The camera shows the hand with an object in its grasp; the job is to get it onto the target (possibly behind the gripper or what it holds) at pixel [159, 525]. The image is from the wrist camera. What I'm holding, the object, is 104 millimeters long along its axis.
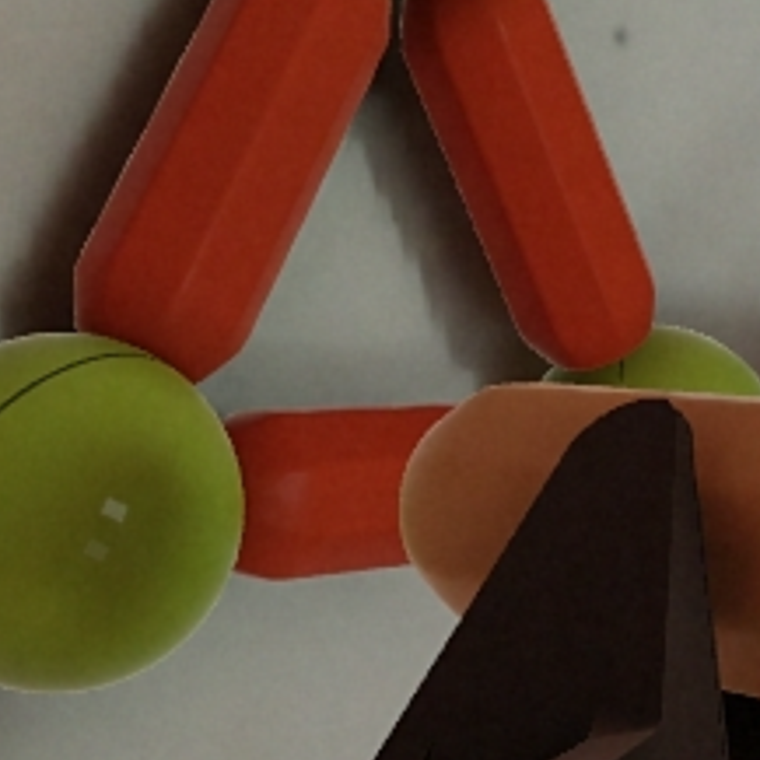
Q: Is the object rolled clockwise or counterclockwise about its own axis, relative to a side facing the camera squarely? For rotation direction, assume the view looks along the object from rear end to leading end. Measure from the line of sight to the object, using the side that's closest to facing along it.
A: counterclockwise

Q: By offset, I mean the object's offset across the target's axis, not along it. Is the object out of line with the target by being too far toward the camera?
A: Yes

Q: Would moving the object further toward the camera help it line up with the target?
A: No

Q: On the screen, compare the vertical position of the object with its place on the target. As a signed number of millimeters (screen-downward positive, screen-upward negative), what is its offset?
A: -5.5 mm

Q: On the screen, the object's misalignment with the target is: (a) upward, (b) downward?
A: (a) upward

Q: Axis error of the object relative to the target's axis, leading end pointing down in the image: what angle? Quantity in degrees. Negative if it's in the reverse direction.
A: -1

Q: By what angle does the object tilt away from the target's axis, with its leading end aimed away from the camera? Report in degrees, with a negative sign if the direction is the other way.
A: -1

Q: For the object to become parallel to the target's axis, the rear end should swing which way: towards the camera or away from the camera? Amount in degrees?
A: towards, 1°
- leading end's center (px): (245, 471)
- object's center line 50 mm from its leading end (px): (710, 535)
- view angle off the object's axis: 36°
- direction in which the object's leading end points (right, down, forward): [-0.71, -0.02, 0.71]
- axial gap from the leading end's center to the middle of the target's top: 16.3 mm
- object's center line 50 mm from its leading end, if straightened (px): (703, 518)
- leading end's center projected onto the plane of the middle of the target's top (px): (139, 460)
